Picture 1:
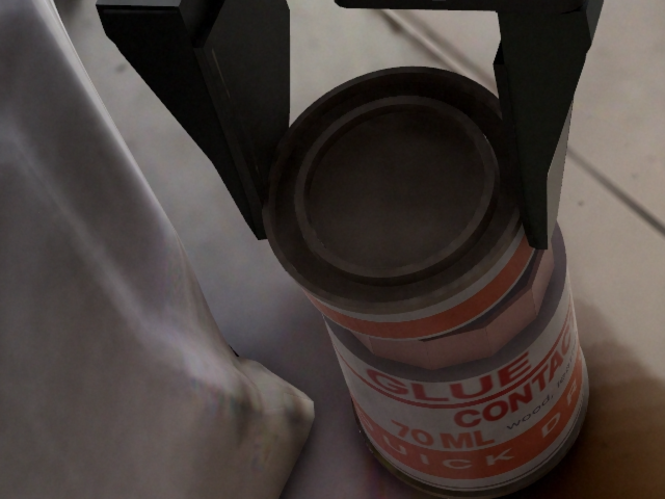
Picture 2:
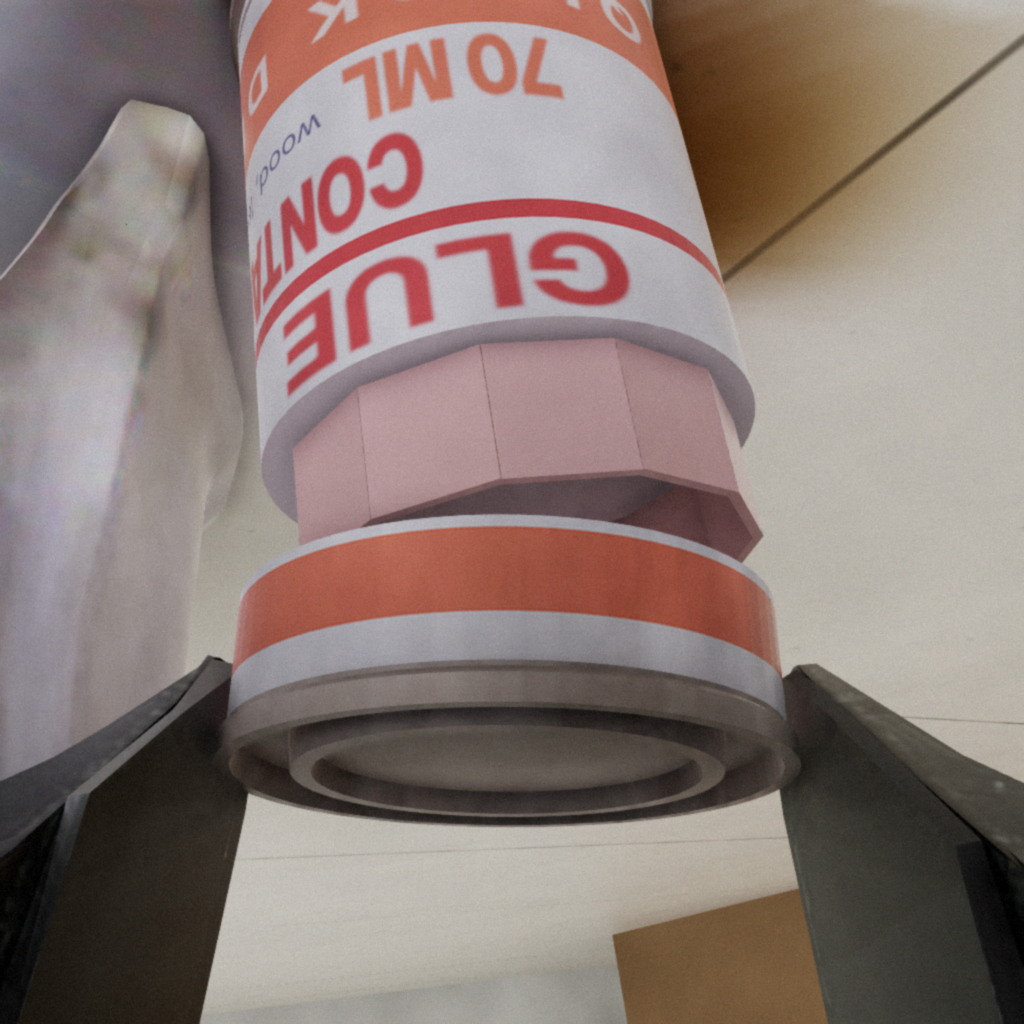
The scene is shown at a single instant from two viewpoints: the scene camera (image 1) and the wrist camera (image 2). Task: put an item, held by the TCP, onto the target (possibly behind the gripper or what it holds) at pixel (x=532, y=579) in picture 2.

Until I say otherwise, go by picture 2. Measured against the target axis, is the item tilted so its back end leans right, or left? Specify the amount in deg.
Left, 8 deg

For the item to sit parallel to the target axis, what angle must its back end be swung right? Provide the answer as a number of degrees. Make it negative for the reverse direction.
8

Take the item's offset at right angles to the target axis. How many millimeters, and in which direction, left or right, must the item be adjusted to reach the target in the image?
4.0 mm, right

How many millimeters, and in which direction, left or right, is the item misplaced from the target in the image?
4.0 mm, left

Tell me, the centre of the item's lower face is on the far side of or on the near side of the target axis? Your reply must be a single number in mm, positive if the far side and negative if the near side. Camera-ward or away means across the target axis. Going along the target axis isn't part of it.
-0.3

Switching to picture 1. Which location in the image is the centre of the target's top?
(431, 234)

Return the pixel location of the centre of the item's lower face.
(414, 222)

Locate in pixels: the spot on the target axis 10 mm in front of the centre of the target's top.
(427, 216)

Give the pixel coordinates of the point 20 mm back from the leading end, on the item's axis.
(393, 184)

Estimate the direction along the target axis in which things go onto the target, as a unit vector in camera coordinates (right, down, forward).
[0.14, 0.46, 0.88]

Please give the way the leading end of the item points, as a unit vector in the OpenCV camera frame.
[0.28, 0.47, 0.84]

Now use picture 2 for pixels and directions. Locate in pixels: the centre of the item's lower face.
(508, 623)

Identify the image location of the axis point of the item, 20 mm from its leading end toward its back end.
(508, 778)

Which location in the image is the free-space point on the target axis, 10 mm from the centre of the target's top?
(544, 650)

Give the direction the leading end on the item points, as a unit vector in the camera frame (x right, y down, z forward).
[0.00, -0.91, 0.42]

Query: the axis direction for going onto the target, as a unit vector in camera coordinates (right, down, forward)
[-0.14, -0.90, 0.42]

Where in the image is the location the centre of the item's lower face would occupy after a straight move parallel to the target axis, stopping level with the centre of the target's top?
(502, 582)

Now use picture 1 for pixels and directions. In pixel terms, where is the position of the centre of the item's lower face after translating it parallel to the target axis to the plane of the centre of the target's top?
(416, 232)
